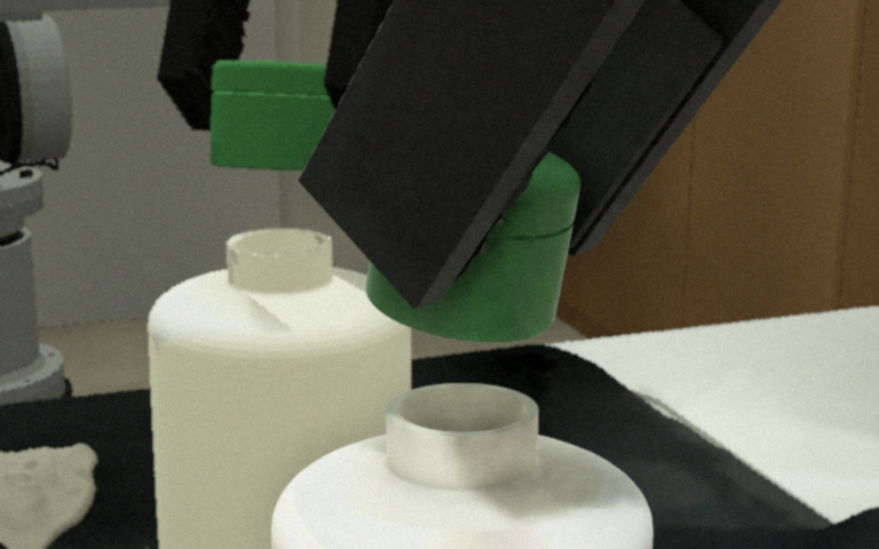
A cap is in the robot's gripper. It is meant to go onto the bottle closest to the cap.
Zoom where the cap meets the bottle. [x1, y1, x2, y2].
[280, 240, 540, 500]
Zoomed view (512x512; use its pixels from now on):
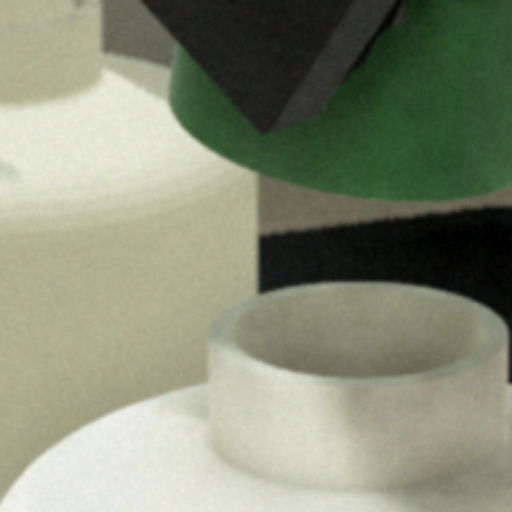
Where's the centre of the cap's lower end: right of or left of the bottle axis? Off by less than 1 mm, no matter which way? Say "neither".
neither
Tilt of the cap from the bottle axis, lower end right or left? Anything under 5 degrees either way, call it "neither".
Left
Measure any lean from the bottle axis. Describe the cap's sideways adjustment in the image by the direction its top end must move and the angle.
Left, 8.4°
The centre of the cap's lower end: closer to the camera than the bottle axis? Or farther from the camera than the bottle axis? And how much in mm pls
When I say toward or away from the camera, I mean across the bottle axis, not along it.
0 mm
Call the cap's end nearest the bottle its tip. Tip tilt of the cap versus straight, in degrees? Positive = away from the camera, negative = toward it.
+5.7°
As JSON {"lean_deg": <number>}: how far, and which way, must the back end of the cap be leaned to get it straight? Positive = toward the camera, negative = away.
{"lean_deg": -5.7}
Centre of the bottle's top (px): (357, 330)
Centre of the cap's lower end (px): (354, 123)
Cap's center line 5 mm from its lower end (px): (363, 69)
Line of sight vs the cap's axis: 68.0 degrees
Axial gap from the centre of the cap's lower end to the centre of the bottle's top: 19 mm
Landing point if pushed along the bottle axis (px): (353, 331)
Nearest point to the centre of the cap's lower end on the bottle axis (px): (359, 122)
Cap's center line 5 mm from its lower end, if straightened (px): (354, 66)
